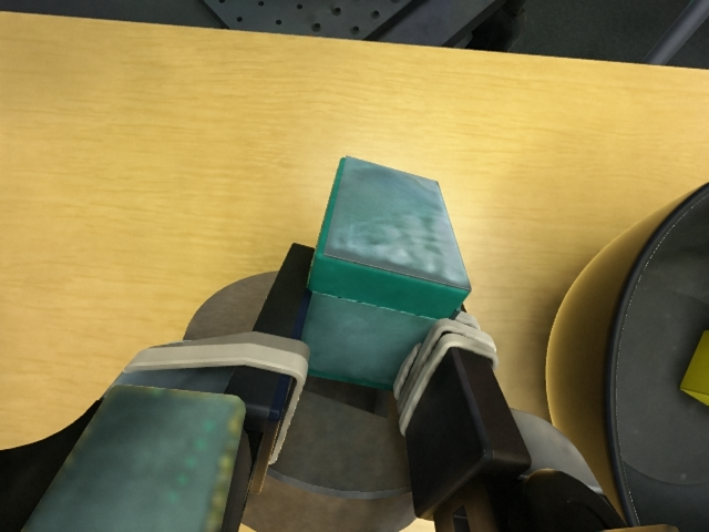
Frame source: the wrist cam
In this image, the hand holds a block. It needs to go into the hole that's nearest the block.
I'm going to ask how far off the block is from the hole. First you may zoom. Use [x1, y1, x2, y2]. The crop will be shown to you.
[140, 50, 520, 430]
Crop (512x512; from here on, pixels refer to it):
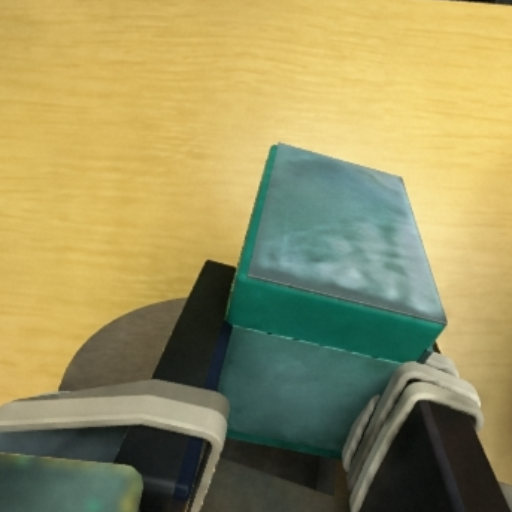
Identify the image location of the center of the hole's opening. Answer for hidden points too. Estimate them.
[272, 388]
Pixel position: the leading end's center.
[284, 361]
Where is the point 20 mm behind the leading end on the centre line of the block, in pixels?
[310, 293]
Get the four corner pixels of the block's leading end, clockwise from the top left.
[238, 286], [340, 310], [346, 464], [200, 436]
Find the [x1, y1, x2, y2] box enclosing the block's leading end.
[200, 286, 346, 464]
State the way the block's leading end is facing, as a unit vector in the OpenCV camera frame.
[-0.25, 0.72, 0.65]
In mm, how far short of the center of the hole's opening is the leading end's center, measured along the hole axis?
6 mm
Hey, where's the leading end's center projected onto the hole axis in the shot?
[280, 365]
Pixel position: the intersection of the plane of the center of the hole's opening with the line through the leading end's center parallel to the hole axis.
[276, 384]
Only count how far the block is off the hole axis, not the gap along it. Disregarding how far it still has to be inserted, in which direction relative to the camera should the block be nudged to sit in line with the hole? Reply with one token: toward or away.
toward
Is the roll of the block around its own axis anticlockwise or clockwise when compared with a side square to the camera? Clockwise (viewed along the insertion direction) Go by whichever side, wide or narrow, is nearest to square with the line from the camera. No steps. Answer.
Anticlockwise
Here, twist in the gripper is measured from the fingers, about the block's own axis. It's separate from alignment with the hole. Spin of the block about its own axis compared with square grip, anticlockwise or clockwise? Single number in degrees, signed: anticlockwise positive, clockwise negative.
+0.8
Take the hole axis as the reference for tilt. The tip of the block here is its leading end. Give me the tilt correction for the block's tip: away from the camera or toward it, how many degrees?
Toward the camera, 16.3°
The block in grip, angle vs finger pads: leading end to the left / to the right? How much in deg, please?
1.3° right
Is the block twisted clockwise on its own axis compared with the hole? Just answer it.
No
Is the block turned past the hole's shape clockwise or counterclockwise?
counterclockwise
